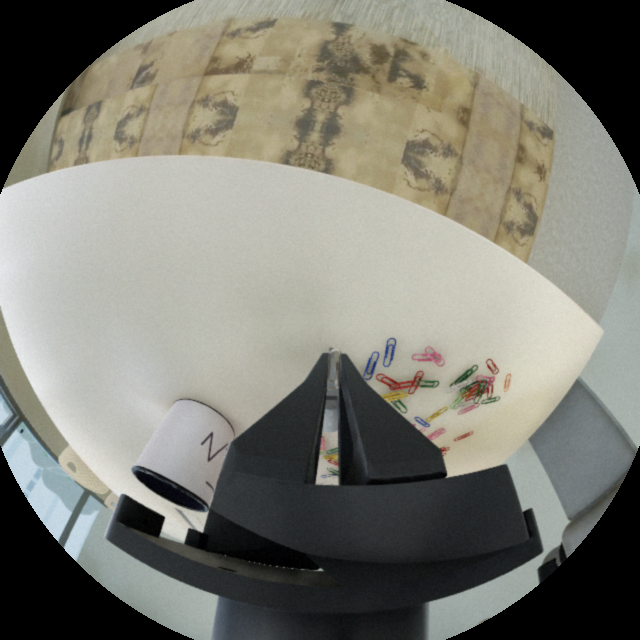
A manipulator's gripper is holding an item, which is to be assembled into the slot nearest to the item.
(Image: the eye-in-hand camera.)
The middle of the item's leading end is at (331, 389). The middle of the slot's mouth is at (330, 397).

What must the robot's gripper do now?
Roll the item 15° clockwise, as seen from its rear end. Then guide it straight in.
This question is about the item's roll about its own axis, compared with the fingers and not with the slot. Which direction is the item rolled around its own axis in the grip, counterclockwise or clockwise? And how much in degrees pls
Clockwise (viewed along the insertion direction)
counterclockwise, 15°
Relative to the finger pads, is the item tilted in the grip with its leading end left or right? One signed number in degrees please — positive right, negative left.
0
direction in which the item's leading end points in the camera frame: [-0.03, 0.89, 0.45]
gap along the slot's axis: 7.5 mm
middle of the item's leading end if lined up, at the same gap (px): (331, 388)
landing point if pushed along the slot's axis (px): (330, 398)
